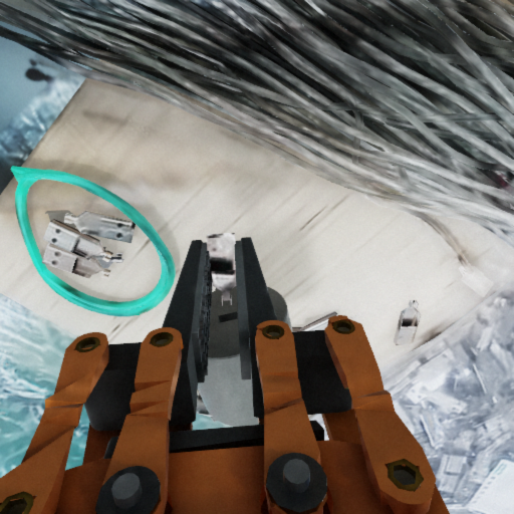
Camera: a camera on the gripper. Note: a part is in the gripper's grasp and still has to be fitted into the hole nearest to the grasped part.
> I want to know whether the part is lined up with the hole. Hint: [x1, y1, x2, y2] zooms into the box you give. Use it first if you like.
[130, 190, 280, 340]
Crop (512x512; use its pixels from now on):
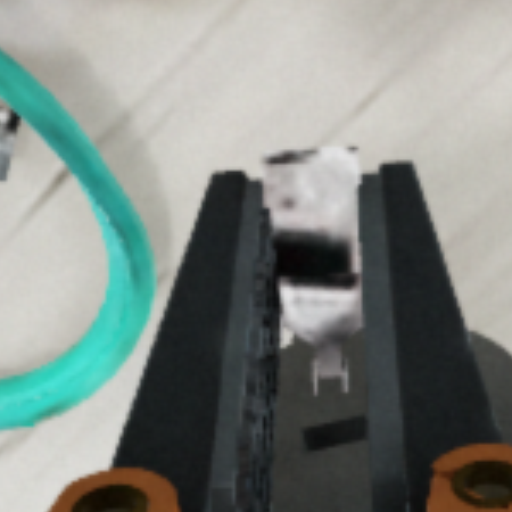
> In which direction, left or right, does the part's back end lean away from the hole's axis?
right
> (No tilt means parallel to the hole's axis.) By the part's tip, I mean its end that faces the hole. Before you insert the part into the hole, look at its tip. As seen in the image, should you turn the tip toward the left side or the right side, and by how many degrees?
The right side, 10 degrees
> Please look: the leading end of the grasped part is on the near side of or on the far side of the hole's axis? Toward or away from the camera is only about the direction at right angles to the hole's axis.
near side
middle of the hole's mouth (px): (345, 431)
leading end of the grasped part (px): (330, 384)
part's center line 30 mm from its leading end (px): (313, 191)
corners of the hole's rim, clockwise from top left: (300, 429), (389, 409), (391, 433), (299, 454)
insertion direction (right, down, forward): [0.22, 0.85, 0.49]
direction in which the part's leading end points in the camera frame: [0.04, 0.87, 0.49]
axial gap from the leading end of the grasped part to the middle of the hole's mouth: 9.8 mm
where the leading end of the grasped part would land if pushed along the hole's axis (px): (348, 439)
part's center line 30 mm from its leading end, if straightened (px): (270, 197)
